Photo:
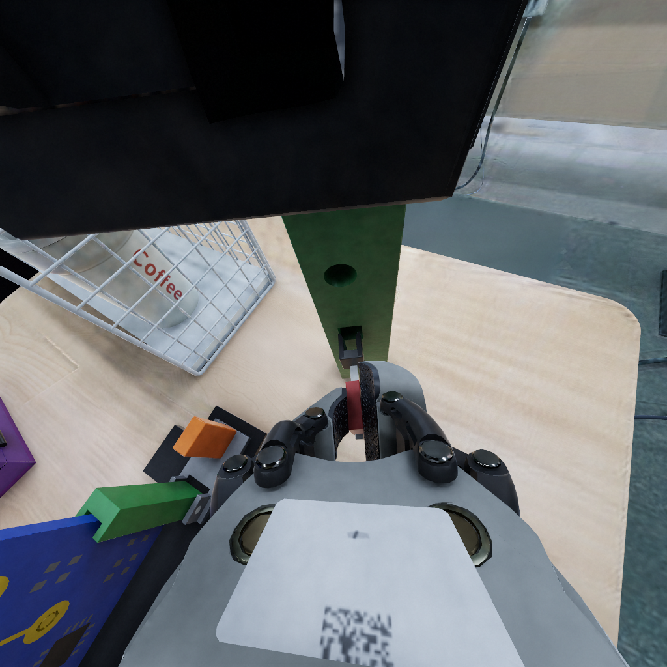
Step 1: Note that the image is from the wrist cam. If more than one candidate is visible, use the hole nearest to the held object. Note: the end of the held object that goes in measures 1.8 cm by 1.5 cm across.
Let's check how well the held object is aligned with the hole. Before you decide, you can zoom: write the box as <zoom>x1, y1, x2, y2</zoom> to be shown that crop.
<zoom>290, 300, 440, 450</zoom>
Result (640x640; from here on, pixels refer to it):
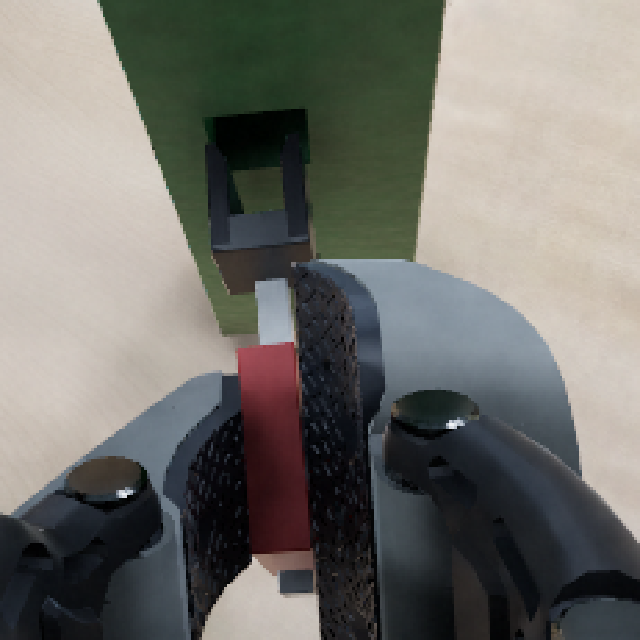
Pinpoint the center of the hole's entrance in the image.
(259, 141)
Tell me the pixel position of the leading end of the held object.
(258, 163)
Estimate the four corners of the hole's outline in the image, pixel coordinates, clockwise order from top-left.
(202, 118), (306, 107), (311, 163), (216, 172)
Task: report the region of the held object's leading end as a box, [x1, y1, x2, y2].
[204, 130, 309, 192]
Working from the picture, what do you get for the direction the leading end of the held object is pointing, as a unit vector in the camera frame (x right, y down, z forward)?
[-0.04, -0.87, 0.49]
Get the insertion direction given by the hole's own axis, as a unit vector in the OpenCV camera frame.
[-0.03, -0.88, 0.48]
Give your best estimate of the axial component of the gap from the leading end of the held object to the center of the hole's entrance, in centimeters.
0.20
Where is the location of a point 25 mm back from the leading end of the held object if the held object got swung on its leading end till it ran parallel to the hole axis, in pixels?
(269, 308)
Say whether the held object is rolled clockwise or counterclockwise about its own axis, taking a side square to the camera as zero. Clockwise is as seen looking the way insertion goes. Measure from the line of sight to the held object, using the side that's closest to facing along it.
Counterclockwise
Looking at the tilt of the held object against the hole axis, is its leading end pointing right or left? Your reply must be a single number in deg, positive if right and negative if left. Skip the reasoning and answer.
0
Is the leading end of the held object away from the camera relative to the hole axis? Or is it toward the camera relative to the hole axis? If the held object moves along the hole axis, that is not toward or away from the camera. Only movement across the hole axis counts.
Away
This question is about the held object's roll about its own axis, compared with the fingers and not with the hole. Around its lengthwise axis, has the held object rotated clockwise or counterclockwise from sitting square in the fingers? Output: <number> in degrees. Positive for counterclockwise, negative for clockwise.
+5
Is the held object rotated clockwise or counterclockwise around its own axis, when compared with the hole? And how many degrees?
3° counterclockwise
